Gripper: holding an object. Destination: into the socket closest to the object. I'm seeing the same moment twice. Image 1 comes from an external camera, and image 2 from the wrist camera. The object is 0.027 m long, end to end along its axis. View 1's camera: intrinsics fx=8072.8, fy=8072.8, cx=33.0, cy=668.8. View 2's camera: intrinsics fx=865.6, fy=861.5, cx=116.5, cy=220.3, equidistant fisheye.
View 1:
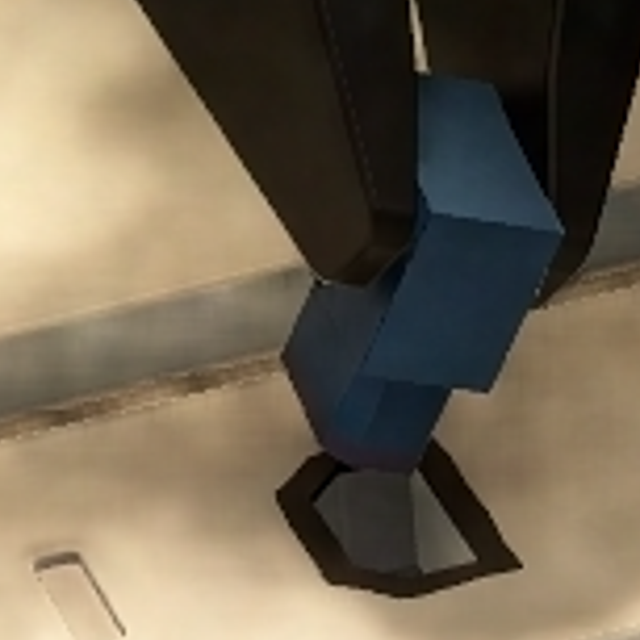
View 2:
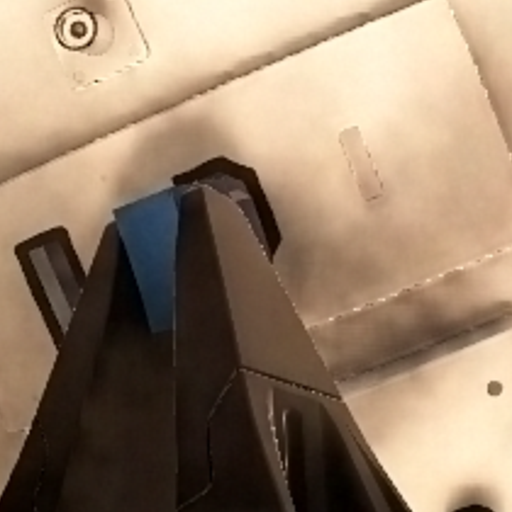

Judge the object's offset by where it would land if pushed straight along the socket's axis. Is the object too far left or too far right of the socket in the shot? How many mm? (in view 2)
Right, 3 mm

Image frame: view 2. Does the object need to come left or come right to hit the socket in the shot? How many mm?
Left, 3 mm

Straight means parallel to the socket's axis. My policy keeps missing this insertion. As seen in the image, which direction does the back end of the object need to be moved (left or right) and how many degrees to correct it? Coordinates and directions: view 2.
Right, 25 degrees

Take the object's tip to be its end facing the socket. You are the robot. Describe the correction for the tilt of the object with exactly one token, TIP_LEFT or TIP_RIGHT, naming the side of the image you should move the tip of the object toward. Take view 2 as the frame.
TIP_LEFT

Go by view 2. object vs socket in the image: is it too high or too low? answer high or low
low

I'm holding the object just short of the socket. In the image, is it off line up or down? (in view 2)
down

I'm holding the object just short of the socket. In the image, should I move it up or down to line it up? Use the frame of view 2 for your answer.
up

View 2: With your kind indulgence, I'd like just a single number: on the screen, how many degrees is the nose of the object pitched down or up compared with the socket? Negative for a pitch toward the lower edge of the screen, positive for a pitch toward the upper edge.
+2°

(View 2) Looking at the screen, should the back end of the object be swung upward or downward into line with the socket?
upward

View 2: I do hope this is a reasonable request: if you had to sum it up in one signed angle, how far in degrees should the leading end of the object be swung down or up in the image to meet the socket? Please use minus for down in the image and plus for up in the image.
-2°
